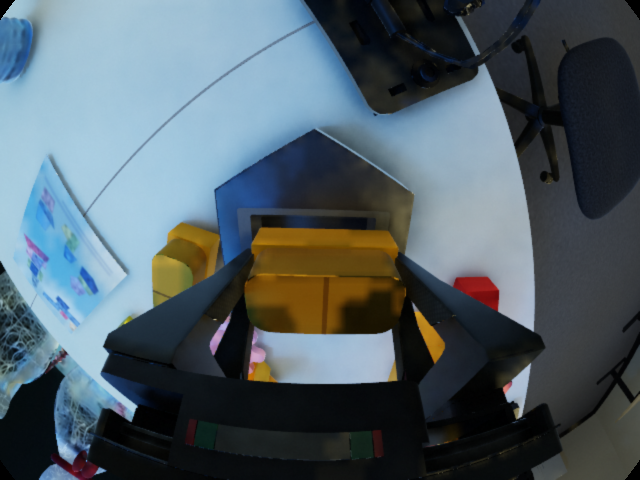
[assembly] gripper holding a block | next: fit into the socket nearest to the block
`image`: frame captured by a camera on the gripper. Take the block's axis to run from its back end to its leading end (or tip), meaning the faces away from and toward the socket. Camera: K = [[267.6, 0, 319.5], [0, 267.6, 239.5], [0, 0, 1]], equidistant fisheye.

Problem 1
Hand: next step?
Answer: Shift the block 6.0 mm left and 2.9 mm toward the camera. Then push it straight in.
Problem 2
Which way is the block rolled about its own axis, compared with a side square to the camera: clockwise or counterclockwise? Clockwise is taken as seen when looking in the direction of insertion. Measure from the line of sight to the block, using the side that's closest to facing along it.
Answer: Clockwise
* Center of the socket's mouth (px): (312, 244)
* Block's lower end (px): (323, 257)
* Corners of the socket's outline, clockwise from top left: (250, 214), (376, 217), (369, 272), (255, 268)
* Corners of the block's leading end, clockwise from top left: (259, 227), (389, 230), (381, 283), (263, 281)
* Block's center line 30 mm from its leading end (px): (324, 293)
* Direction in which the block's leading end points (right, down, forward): [0.00, -0.42, 0.91]
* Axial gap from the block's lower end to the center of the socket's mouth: 7.8 mm
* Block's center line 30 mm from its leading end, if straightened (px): (323, 293)
